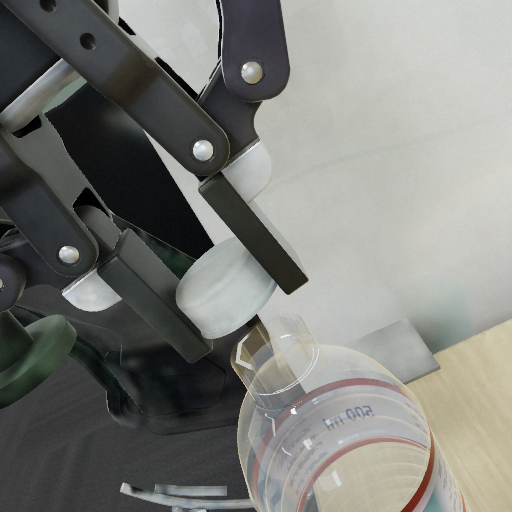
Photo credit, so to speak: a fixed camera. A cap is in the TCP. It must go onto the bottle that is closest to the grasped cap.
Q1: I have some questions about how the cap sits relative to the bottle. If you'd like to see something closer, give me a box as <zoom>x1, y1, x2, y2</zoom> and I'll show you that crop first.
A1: <zoom>170, 180, 370, 380</zoom>
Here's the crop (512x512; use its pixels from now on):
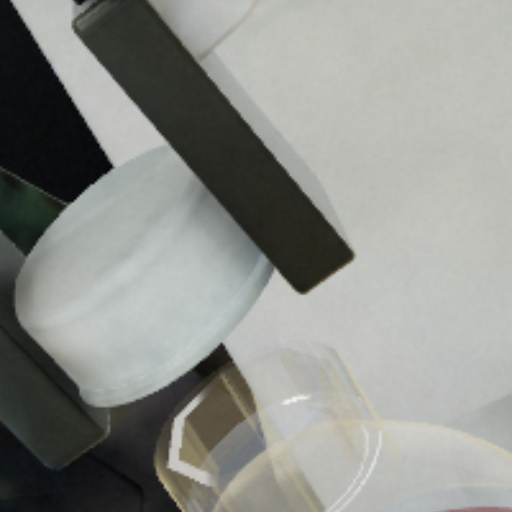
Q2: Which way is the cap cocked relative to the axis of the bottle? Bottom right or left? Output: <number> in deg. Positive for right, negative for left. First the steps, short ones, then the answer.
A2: Bottom at (175,302)
10 mm back along its center line: (117,240)
If it were straight, that would be at (130,231)
The difference has a component of 15.8 px left
At about 9.46 px/mm, that's 15.8 / 9.46 = 1.7 mm
Its rear end leans asin(1.7 / 10) = 10° that way, so its bottom points right
Final answer: 10
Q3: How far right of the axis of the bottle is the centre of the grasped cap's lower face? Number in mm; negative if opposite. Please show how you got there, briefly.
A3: Bottom at (175,302), bottle at (249,413)
Gap along the axis ≈ 17.3 mm
Pushed straight on, it lands at (246,415)
Its miss has a component of 3.7 px left
Scale that way ≈ 8.73 px/mm
Offset = 3.7 / 8.73 = 0.4 mm
Final answer: -0.4
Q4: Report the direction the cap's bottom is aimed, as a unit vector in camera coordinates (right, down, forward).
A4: [0.60, 0.70, 0.39]
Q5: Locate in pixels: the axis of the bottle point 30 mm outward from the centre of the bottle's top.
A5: (121,210)
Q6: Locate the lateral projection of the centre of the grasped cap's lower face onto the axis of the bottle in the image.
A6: (178,300)
